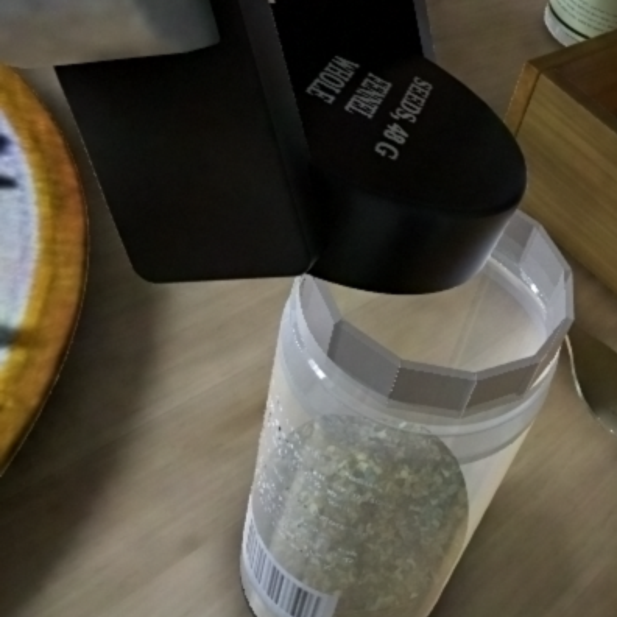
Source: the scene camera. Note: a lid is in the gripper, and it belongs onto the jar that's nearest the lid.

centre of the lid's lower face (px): (338,178)
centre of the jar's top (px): (449,267)
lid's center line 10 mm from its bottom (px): (366,120)
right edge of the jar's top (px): (575,301)
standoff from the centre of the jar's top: 11.2 mm
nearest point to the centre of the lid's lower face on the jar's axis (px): (467,216)
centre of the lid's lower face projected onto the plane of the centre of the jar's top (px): (326,232)
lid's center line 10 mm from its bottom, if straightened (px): (350,123)
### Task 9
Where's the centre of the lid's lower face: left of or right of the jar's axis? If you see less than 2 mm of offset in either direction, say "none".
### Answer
left
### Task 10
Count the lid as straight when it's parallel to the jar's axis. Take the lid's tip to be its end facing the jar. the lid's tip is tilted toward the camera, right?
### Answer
yes
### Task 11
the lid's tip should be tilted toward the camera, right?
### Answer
no
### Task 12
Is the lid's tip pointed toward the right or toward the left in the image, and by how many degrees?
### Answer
Toward the left, 10°
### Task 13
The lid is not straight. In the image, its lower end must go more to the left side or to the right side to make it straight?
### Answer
right
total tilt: 16 degrees
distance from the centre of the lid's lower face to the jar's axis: 18.7 mm
